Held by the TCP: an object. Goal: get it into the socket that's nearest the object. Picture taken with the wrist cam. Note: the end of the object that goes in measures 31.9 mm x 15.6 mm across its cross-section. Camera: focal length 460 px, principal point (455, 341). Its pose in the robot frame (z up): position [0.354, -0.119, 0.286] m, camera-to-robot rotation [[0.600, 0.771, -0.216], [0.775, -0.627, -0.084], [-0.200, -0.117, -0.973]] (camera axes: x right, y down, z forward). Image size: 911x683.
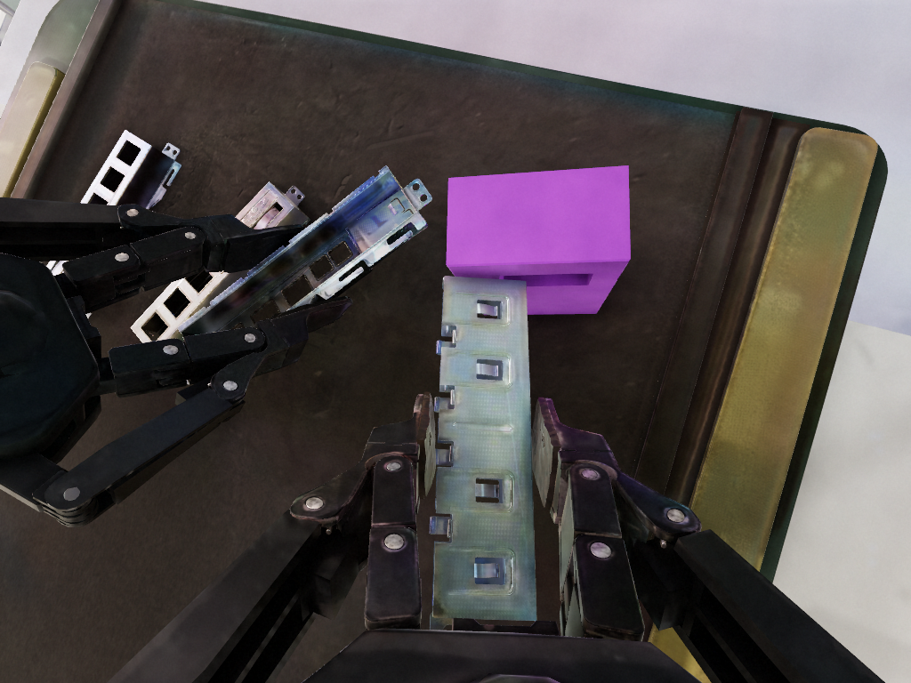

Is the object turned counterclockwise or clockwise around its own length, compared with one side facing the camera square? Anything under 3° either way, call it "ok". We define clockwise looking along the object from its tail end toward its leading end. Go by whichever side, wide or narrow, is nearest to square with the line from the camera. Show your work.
Across its leading end, its midline runs from (442, 281) to (522, 286)
Square to the camera, that would run from (442, 282) to (523, 284)
So it's rolled about 6° clockwise
So: clockwise

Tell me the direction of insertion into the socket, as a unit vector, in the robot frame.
[-0.78, 0.63, 0.00]

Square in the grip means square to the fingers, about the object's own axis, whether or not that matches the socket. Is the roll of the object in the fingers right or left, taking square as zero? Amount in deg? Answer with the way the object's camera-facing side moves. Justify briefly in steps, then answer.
Across its leading end, its midline runs from (442, 281) to (522, 286)
Square in the fingers, that would run from (442, 282) to (523, 284)
So it's rolled about 4° right
So: 4° right

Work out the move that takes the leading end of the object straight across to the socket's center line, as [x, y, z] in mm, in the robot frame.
[15.1, 18.6, -5.5]

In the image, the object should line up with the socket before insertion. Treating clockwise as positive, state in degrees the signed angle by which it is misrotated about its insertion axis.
+14°

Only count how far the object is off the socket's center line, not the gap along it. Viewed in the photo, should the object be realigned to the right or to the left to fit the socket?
Right

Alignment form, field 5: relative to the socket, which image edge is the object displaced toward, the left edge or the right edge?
Left edge

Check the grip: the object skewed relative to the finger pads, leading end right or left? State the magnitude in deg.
1° right

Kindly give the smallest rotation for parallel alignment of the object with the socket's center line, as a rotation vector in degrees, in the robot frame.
[8, 9, -1]

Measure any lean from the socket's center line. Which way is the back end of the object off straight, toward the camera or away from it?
Toward the camera, by 12°.
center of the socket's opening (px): (545, 280)
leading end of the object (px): (482, 283)
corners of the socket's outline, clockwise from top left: (498, 275), (593, 273), (588, 285), (502, 287)
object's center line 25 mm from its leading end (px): (481, 343)
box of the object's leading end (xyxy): [442, 272, 526, 293]
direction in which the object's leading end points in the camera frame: [0.04, -0.95, 0.32]
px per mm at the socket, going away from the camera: 0.6
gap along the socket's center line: 1.9 mm
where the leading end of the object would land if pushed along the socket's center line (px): (483, 278)
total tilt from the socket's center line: 12°
